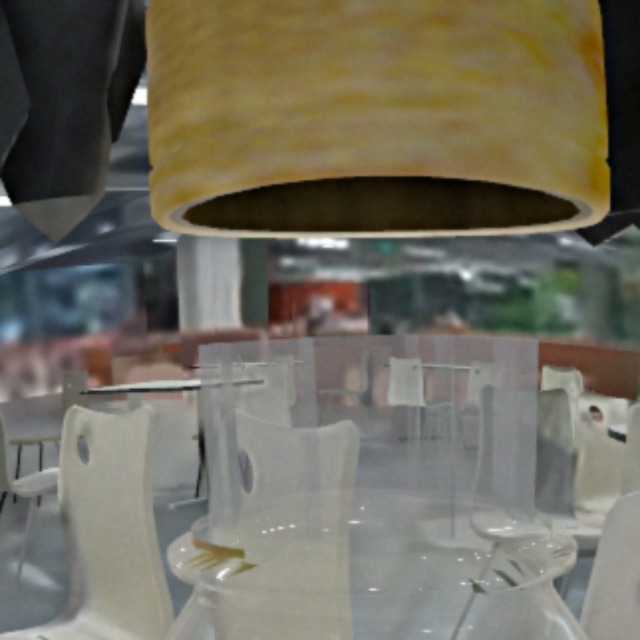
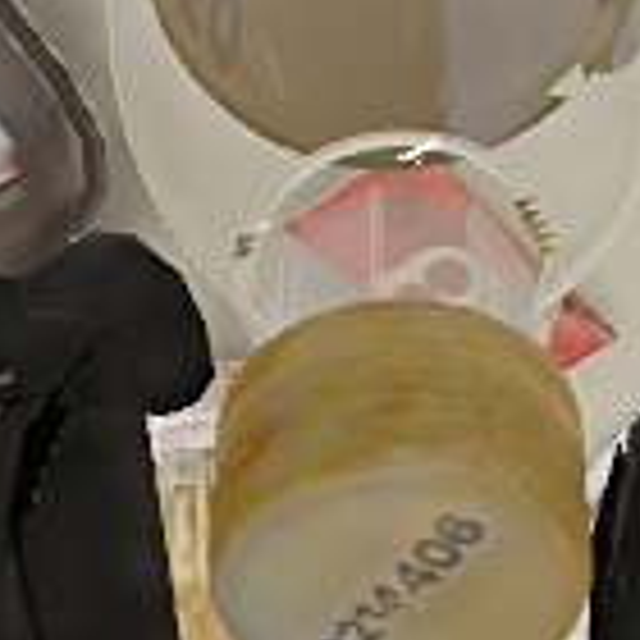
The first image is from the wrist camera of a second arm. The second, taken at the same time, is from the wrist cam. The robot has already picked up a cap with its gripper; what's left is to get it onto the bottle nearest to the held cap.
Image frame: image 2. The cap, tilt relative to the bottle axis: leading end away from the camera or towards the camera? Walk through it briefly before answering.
If it were straight, the cap would be seen about 43° from end-on
It's seen about 44° from end-on
Its tail end leans 44 - 43 = 1° away from the camera, so its leading end points towards the camera
Final answer: towards
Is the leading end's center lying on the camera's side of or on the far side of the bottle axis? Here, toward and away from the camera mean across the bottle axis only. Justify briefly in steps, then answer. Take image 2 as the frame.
Image 2: leading end at (398, 438), bottle at (401, 397)
Image 1: leading end at (380, 212), bottle at (365, 333)
Let g be the gap along the axis, d the offset away from image 2's camera, and s the offset to the right in image 2
s ≈ -0.3 mm
In image 2 it looks 3.3 mm out along the axis: 0.66 g + 0.75 d = 3.3
In image 1 it looks 8.7 mm out along the axis: 1.0 g = 8.7
Solving: g = 8.7 mm, d = -3.3 mm
Final answer: camera's side
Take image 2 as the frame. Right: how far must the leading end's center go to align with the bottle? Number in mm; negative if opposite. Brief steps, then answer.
Leading end at (398, 438), bottle at (401, 397)
Gap along the axis ≈ 8.8 mm
Pushed straight on, it lands at (398, 366)
Its miss has a component of 3.5 px left
Scale that way ≈ 11.88 px/mm
Offset = 3.5 / 11.88 = 0.3 mm
Final answer: 0.3
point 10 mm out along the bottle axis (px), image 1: (362, 201)
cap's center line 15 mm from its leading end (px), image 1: (373, 17)
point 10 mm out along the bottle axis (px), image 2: (401, 479)
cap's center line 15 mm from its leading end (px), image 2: (398, 581)
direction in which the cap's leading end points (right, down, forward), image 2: [0.03, -0.80, 0.60]
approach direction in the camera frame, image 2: [0.03, -0.78, 0.62]
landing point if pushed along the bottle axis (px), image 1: (383, 333)
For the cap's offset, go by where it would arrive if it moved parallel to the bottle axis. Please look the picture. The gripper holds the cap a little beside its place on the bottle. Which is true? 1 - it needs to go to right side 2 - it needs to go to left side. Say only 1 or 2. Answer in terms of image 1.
2
